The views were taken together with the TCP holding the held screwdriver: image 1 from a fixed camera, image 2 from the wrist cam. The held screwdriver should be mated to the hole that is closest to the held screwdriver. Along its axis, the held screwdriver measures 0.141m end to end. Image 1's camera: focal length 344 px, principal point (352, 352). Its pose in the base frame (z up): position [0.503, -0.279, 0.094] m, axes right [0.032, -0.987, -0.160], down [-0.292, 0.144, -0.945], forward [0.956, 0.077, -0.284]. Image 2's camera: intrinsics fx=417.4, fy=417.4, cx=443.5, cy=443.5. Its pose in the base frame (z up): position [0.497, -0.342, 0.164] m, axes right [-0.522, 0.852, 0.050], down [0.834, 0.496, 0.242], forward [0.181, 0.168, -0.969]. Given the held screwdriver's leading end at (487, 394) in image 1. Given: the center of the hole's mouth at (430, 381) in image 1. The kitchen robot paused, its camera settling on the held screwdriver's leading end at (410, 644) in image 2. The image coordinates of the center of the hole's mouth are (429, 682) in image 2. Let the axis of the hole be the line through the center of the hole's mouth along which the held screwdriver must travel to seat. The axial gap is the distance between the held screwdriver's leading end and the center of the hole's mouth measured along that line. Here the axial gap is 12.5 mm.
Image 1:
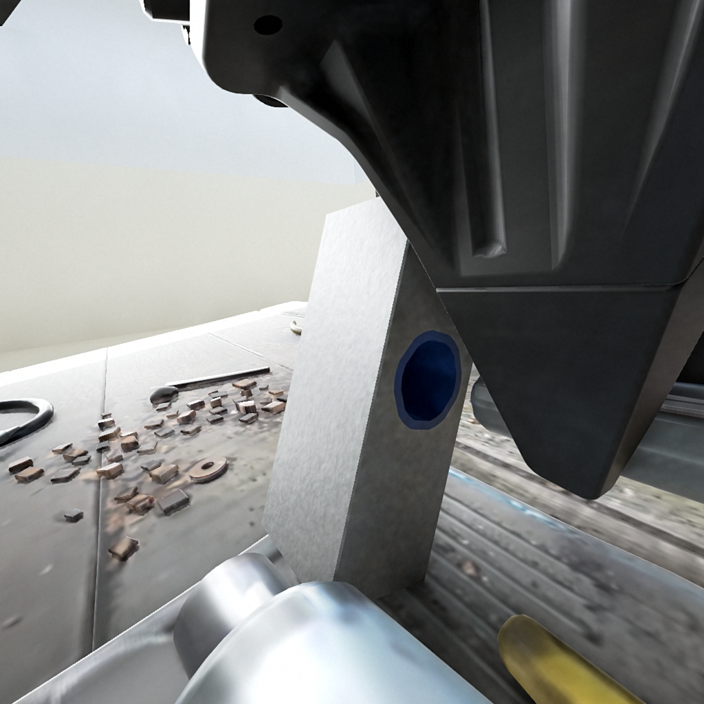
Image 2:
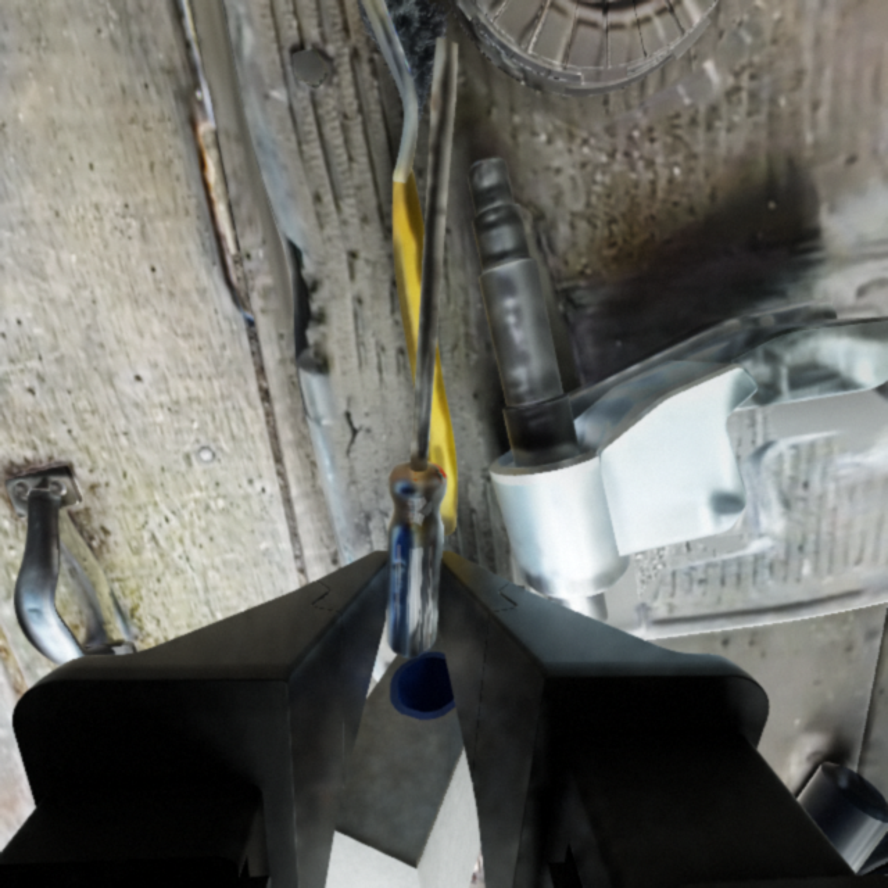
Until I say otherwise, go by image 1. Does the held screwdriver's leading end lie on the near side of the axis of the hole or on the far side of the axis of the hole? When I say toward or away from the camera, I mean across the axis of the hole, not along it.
far side
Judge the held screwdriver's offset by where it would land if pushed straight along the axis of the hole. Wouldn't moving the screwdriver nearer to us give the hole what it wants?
Yes
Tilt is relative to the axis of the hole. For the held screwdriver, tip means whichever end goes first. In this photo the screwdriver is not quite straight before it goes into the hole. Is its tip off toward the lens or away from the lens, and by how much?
Away from the lens, 12°
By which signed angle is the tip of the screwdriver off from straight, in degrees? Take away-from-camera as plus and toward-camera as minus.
+12°
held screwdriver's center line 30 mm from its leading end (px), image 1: (649, 435)
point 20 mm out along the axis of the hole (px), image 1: (508, 402)
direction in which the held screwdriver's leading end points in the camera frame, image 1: [-0.41, -0.08, 0.91]
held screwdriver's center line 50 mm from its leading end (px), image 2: (418, 492)
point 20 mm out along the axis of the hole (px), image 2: (421, 624)
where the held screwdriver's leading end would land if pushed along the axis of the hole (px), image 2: (415, 679)
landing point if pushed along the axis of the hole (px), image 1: (442, 382)
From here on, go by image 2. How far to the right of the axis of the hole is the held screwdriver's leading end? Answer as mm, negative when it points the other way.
-4.0
